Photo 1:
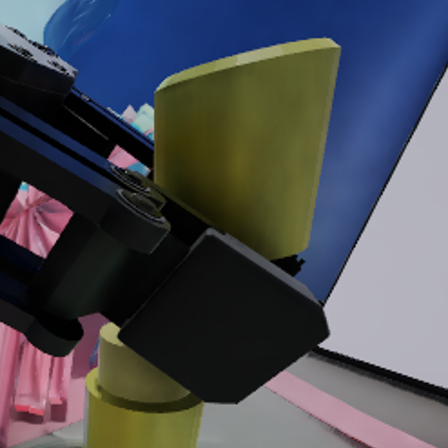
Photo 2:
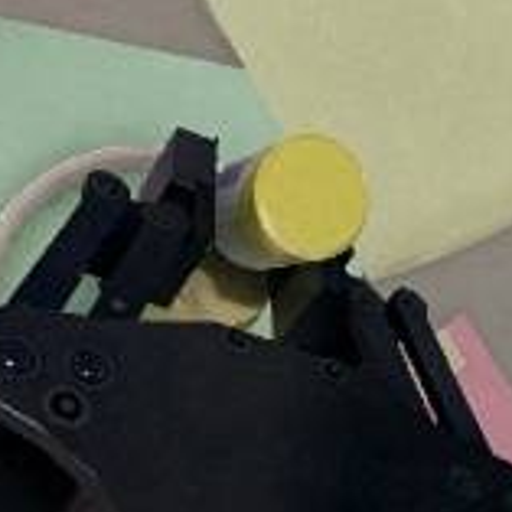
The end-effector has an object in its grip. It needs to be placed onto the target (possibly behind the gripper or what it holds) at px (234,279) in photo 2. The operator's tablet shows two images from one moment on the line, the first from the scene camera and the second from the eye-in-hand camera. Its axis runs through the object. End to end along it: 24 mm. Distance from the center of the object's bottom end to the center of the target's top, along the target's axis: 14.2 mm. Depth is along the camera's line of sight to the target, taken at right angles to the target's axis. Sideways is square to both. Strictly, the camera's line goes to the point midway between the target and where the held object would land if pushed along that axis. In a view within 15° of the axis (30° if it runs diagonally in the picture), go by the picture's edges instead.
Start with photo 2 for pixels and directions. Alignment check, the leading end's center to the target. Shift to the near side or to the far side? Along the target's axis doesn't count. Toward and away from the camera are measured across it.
near side
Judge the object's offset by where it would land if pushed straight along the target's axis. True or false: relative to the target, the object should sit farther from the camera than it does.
False
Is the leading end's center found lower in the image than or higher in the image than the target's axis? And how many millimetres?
higher, 8.9 mm
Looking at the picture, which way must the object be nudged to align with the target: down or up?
Down
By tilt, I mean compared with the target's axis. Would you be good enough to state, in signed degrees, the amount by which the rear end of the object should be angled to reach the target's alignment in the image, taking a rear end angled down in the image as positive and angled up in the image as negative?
-6.1°
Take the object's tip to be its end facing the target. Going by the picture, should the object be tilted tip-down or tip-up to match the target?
tip-down
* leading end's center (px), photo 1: (224, 247)
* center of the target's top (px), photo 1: (147, 333)
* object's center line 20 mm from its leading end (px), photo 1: (236, 98)
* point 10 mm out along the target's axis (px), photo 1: (153, 275)
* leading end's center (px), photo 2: (257, 212)
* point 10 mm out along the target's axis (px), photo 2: (252, 271)
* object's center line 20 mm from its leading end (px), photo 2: (305, 198)
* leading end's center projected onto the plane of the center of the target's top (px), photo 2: (232, 228)
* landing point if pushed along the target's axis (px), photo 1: (210, 333)
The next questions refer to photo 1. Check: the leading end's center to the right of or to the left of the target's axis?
right
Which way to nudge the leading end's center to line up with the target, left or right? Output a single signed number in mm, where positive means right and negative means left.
-9.7
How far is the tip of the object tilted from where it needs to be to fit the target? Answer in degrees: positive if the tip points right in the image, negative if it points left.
+4.5°
